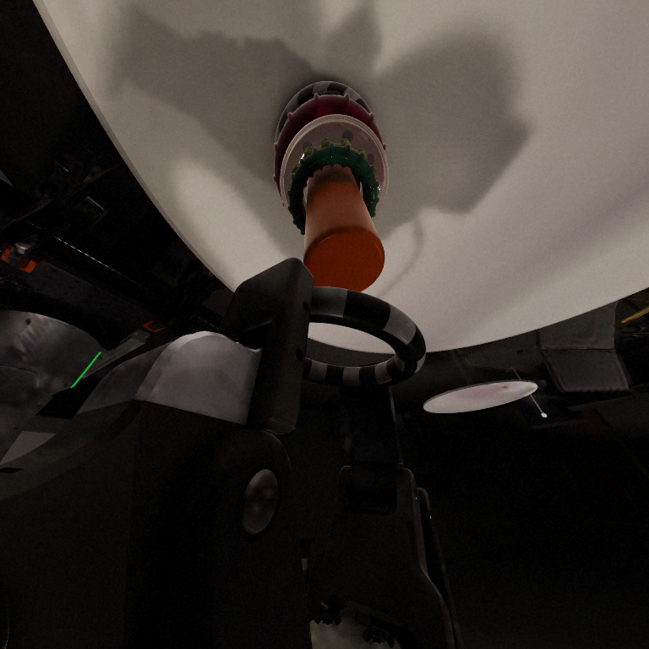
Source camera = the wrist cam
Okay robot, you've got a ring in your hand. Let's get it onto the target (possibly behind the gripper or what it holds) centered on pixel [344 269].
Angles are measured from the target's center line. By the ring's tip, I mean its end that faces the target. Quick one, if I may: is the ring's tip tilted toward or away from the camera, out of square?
Toward
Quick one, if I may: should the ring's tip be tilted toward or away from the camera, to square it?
Away
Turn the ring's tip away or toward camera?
away
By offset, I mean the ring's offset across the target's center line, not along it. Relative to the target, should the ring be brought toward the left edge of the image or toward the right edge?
It should be brought toward the right edge.
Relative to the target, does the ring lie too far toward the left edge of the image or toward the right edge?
It lies too far toward the left edge.
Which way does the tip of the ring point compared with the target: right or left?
Right
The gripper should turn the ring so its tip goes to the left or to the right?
So the tip goes to the left.
